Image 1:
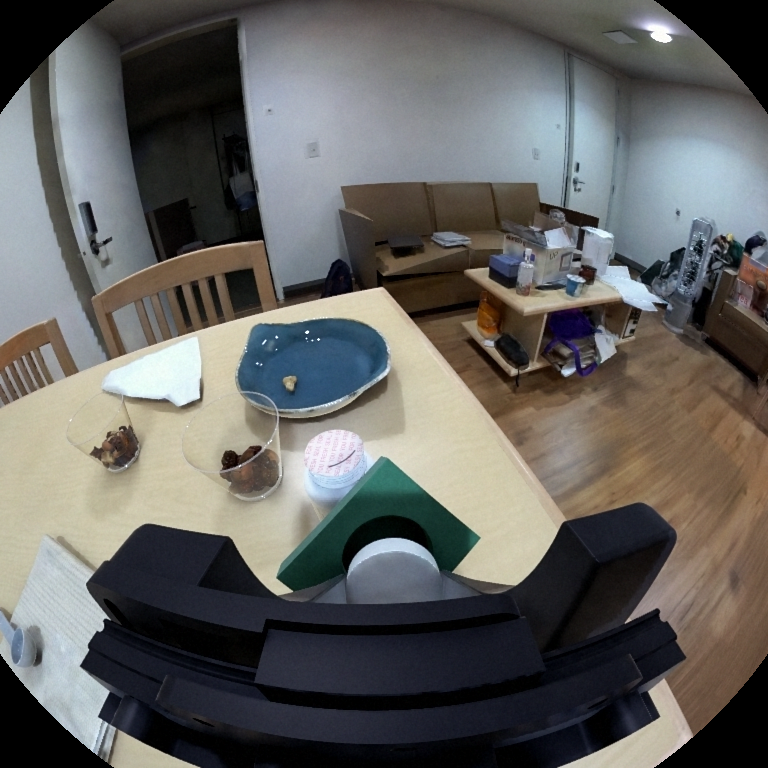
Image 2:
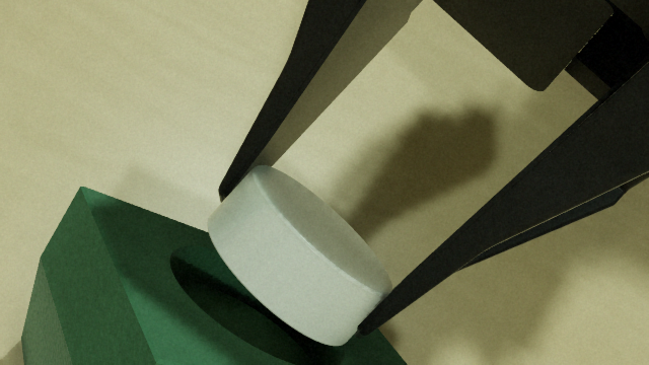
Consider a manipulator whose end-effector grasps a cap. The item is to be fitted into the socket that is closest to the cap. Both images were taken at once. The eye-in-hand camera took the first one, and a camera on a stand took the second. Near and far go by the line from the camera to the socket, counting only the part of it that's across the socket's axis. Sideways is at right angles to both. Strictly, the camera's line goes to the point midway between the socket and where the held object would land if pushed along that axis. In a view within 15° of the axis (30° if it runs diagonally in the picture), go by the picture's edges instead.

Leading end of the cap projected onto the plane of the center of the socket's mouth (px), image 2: (268, 294)
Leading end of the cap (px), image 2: (278, 277)
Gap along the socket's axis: 5.0 mm
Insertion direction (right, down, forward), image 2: [-0.52, 0.83, 0.18]
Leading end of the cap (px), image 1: (393, 578)
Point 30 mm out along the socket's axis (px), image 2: (327, 196)
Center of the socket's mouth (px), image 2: (259, 304)
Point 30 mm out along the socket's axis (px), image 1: (402, 583)
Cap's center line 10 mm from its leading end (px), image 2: (306, 247)
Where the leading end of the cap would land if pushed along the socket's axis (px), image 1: (391, 574)
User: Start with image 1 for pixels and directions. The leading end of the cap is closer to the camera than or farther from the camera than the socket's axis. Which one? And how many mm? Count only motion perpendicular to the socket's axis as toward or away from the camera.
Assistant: 8.7 mm farther
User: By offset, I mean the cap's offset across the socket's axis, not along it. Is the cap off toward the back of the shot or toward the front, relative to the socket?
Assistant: Toward the back
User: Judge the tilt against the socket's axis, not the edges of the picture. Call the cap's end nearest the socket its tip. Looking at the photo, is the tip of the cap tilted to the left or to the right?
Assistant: To the right.
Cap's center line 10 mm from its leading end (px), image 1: (393, 587)
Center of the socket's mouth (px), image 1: (389, 558)
